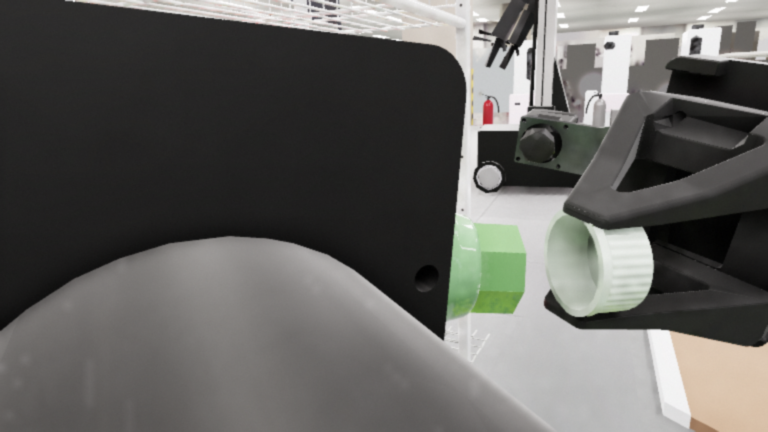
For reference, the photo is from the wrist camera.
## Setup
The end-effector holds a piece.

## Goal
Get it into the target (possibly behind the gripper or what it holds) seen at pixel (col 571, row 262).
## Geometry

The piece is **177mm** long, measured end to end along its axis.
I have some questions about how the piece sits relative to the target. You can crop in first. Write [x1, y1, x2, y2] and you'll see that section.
[460, 160, 690, 390]
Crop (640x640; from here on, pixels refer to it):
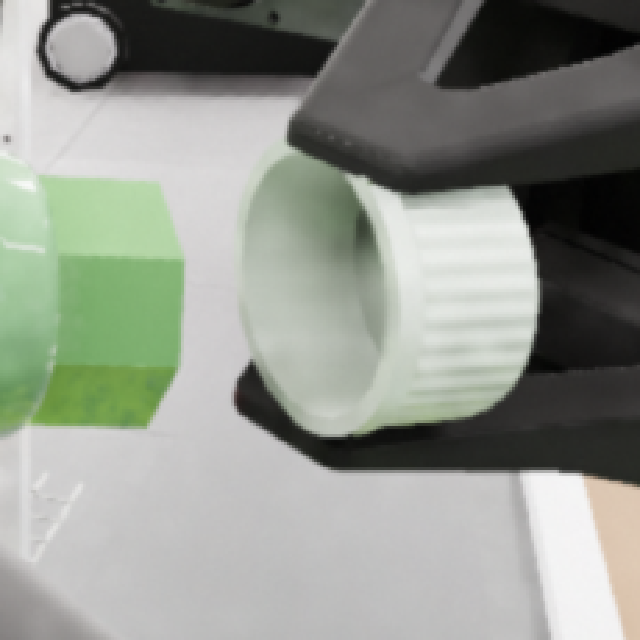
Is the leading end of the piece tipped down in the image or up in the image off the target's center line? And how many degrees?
7.0° down
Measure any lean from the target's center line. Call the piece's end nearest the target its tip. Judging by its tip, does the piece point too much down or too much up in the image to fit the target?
down
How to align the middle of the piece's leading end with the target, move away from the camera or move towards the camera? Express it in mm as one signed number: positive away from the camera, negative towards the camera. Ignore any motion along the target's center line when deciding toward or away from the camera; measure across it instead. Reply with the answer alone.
-0.5
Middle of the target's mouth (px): (309, 284)
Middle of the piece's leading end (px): (134, 299)
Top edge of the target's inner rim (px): (291, 152)
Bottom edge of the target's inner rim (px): (328, 418)
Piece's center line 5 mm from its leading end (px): (88, 297)
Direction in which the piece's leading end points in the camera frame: [0.99, 0.05, 0.12]
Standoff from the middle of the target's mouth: 19.7 mm
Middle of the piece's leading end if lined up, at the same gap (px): (136, 299)
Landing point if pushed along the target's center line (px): (307, 283)
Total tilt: 7.2°
